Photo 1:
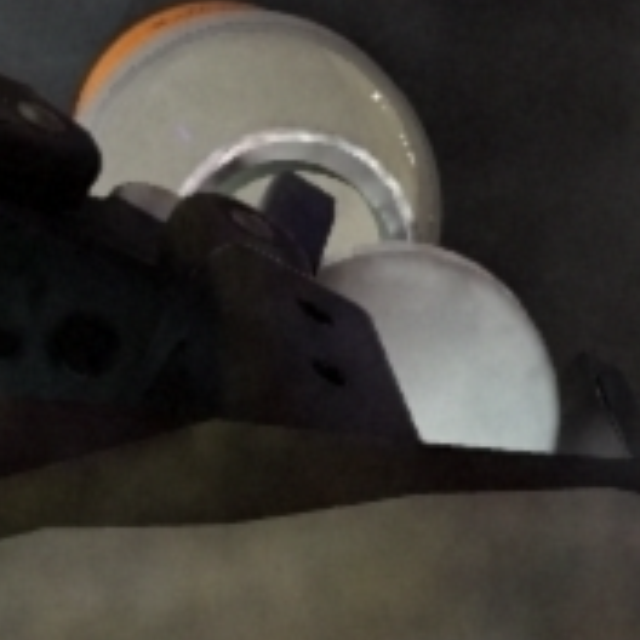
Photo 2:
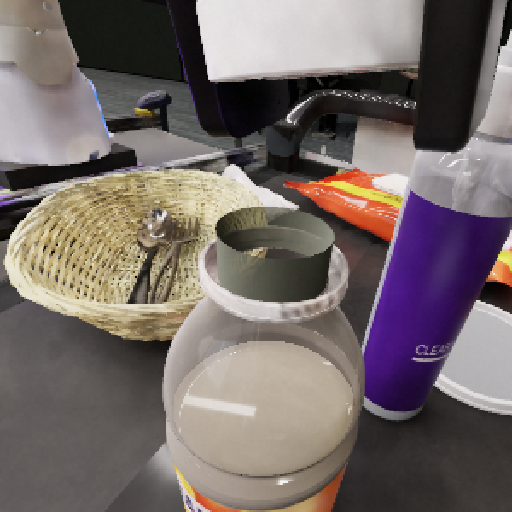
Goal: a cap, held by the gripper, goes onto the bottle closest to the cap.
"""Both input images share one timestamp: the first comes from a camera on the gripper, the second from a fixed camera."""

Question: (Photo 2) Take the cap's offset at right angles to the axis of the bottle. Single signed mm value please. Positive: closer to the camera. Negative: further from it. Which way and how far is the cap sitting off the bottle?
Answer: 7.4

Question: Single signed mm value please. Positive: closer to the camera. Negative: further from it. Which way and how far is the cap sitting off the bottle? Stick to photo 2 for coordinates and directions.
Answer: 7.4

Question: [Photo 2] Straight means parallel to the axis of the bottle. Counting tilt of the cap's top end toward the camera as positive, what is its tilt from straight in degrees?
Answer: -5°

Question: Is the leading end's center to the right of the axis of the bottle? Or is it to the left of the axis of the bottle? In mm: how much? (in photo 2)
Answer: Right, 5.8 mm

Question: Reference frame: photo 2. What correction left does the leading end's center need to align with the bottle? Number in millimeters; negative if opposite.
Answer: 5.8
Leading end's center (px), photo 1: (390, 404)
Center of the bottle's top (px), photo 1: (294, 265)
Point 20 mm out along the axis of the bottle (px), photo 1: (316, 300)
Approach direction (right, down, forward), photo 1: [-0.16, -0.10, 0.98]
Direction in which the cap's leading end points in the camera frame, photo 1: [0.02, -0.01, 1.00]
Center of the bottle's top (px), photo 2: (277, 258)
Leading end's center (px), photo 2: (324, 74)
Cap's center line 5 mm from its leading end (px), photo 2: (322, 33)
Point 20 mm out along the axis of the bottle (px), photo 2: (283, 171)
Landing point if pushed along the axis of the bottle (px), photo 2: (302, 278)
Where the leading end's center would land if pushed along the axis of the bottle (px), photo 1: (335, 320)

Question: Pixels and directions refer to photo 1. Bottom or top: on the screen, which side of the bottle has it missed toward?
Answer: bottom

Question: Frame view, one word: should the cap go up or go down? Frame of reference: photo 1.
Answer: up
